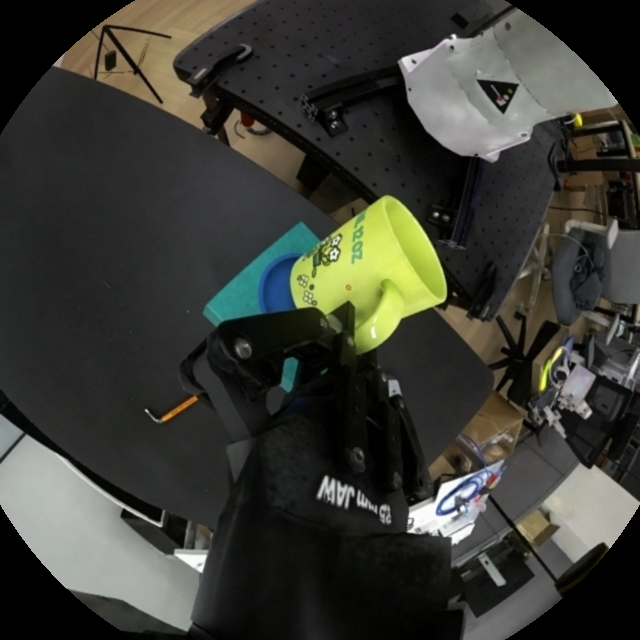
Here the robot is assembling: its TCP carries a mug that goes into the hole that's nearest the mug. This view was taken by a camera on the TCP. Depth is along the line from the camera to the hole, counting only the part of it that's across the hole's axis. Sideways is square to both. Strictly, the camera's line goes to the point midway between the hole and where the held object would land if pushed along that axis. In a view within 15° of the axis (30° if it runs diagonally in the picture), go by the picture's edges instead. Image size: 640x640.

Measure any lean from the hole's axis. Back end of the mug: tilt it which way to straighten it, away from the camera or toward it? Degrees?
Toward the camera, 15°

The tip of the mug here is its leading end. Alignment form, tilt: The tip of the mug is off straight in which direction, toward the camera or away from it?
The tip is off straight by 15° toward the camera.

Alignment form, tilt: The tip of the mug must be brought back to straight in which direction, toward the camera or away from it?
The tip must be brought back 15° away from the camera.

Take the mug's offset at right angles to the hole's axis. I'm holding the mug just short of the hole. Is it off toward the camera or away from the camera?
It's off away from the camera.

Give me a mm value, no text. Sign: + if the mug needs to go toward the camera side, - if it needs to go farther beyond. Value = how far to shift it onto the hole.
4.8

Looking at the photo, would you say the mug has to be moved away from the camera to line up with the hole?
No

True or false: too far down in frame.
True

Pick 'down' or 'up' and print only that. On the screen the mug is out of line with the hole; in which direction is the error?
down
